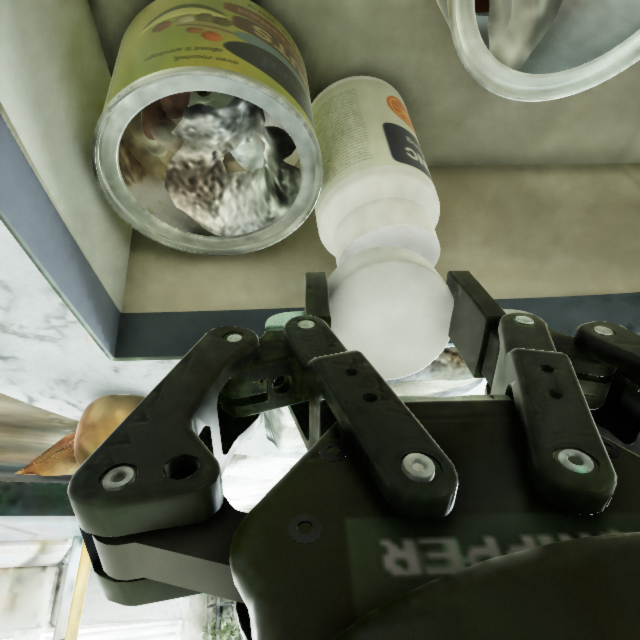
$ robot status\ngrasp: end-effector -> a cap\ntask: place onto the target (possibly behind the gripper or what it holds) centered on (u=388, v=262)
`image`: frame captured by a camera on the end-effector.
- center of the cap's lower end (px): [381, 306]
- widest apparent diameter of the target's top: 106 px
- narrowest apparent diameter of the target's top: 65 px
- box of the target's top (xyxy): [337, 225, 441, 293]
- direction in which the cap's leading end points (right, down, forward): [-0.05, -0.45, 0.89]

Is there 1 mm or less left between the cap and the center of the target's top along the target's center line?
no
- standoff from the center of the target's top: 19.6 mm
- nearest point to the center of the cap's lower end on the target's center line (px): [398, 301]
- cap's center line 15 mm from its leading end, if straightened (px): [389, 340]
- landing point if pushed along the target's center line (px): [372, 266]

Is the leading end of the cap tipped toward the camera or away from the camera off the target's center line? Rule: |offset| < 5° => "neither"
away

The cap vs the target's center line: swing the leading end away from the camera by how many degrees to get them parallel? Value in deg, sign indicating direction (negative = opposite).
-29

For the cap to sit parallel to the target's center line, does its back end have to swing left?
yes

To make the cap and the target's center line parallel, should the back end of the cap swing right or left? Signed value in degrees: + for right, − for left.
-4
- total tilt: 29°
